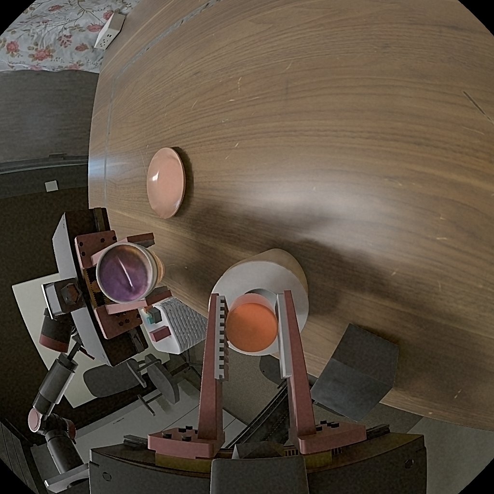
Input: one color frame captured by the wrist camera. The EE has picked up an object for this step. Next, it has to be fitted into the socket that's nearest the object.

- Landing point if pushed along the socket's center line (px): (250, 307)
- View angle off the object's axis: 17 degrees
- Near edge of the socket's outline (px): (256, 288)
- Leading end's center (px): (251, 315)
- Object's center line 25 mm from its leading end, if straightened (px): (252, 330)
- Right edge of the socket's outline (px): (282, 307)
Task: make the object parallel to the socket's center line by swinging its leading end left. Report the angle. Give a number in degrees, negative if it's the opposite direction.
+1
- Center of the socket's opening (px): (259, 311)
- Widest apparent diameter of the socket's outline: 47 px
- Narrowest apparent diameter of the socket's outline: 44 px
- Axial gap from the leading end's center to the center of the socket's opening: 17 mm
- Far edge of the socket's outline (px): (262, 332)
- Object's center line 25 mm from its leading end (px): (251, 329)
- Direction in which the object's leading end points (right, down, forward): [0.01, 0.01, 1.00]
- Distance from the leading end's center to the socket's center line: 6 mm
